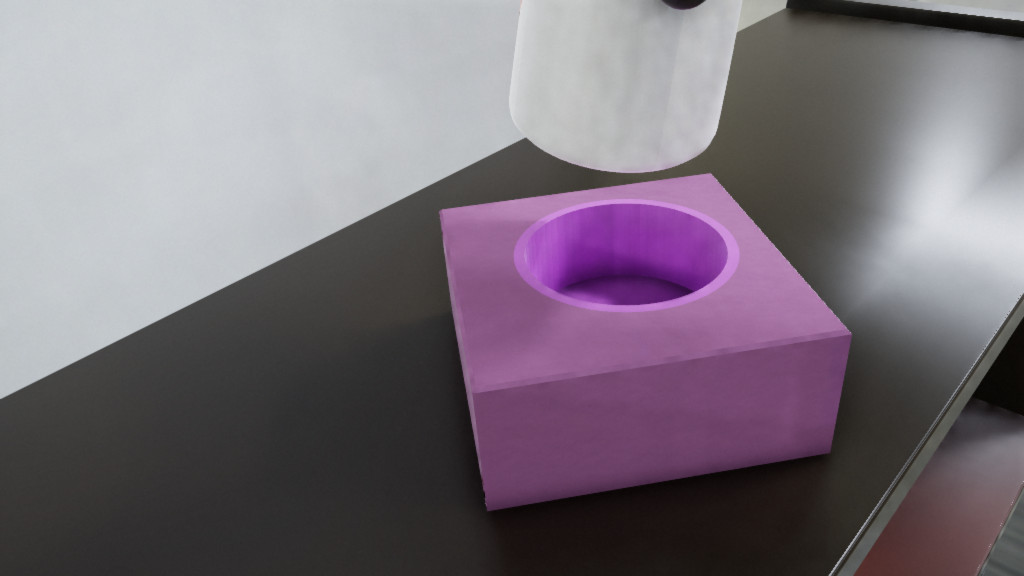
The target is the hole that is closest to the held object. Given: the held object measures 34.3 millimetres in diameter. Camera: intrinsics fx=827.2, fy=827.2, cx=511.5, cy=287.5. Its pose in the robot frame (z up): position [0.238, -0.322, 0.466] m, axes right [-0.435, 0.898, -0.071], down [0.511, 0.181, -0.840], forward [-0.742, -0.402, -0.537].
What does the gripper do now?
Tilt the held object's top 9° to the left and 8° away from the viewer, pivoting on its leading end. Move the held object 2.3 mm to the right and 5.2 mm toward the viewer. Then slide it straight in.
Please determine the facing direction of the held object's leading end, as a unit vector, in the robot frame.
[-0.07, -0.19, -0.98]
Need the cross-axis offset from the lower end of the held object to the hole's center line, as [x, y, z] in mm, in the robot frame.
[4.2, 3.9, 0.0]
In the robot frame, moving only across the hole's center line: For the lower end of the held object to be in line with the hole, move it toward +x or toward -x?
+x
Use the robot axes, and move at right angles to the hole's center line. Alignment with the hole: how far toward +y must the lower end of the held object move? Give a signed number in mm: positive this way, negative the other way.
3.9
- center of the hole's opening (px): (624, 249)
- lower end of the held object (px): (610, 121)
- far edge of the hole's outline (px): (623, 203)
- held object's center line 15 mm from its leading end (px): (624, 35)
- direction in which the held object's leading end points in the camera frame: [-0.07, 0.75, 0.65]
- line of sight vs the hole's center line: 60°
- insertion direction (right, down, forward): [0.07, 0.84, 0.54]
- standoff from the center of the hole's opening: 21.6 mm
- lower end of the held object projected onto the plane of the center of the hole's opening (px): (611, 234)
